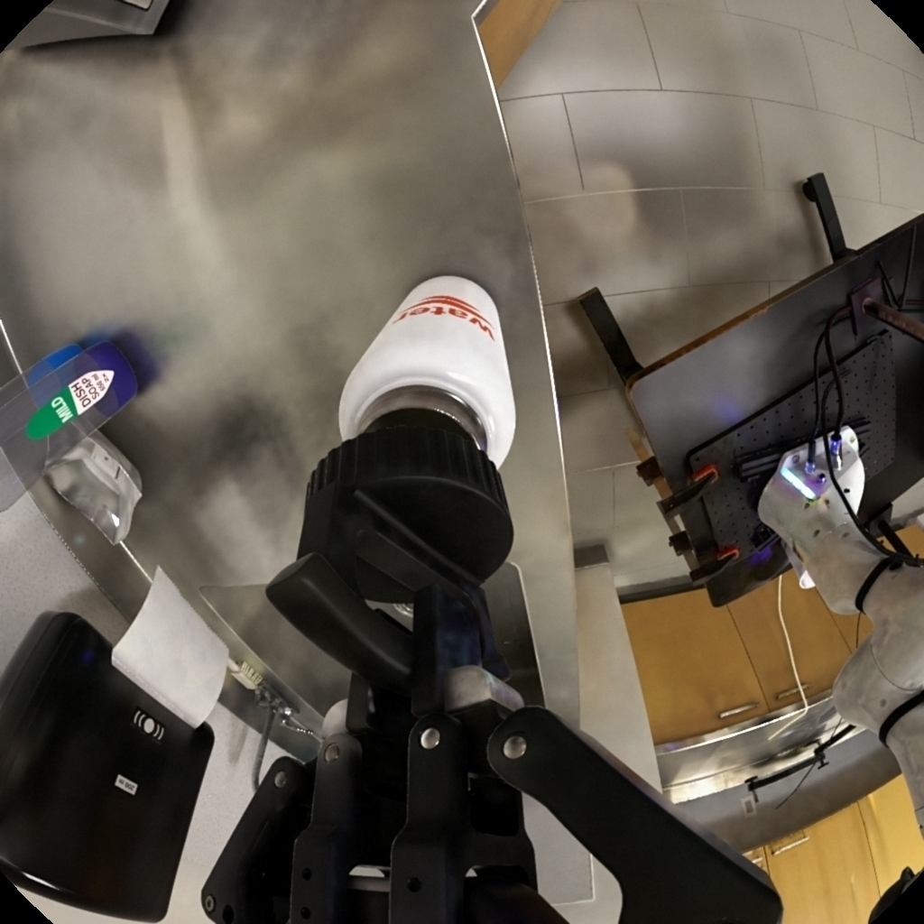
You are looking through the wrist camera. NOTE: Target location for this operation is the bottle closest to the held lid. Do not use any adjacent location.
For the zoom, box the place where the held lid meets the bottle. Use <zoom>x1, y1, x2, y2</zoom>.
<zoom>240, 320, 640, 720</zoom>
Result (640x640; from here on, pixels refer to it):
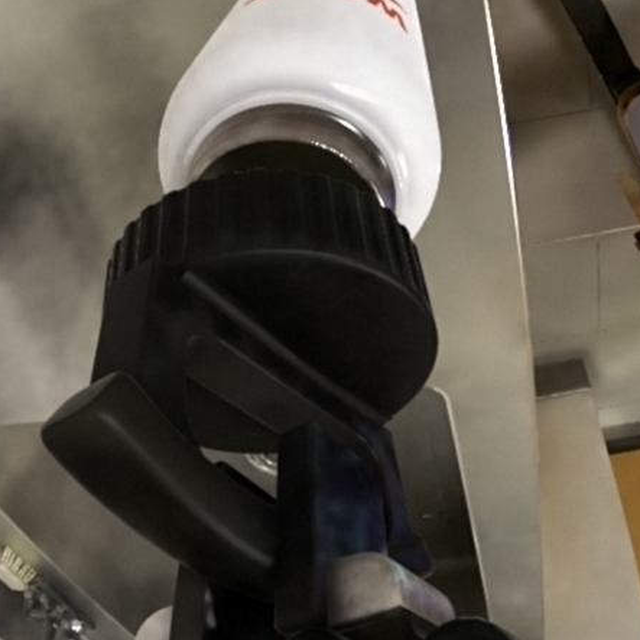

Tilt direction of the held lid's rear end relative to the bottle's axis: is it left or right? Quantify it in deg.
11° right

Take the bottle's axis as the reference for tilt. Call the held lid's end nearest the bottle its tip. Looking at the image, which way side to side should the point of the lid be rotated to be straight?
Right

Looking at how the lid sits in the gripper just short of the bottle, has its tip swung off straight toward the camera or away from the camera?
Its tip has swung 7° toward the camera.

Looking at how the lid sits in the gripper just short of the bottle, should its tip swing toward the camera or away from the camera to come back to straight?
Its tip should swing 7° away from the camera.

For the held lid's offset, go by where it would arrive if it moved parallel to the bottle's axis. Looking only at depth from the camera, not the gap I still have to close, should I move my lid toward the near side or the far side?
Toward the far side.

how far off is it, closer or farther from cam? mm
closer, 8.6 mm

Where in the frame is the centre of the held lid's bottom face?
[264, 292]

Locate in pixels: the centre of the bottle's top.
[283, 231]

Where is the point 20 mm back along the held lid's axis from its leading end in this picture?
[268, 367]

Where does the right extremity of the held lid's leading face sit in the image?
[414, 302]

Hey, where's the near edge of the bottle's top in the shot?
[304, 137]

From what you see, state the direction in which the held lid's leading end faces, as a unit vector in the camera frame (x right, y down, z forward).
[-0.13, -0.67, 0.73]

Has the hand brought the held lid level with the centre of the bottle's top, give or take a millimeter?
No

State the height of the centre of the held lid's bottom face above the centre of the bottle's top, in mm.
36.8
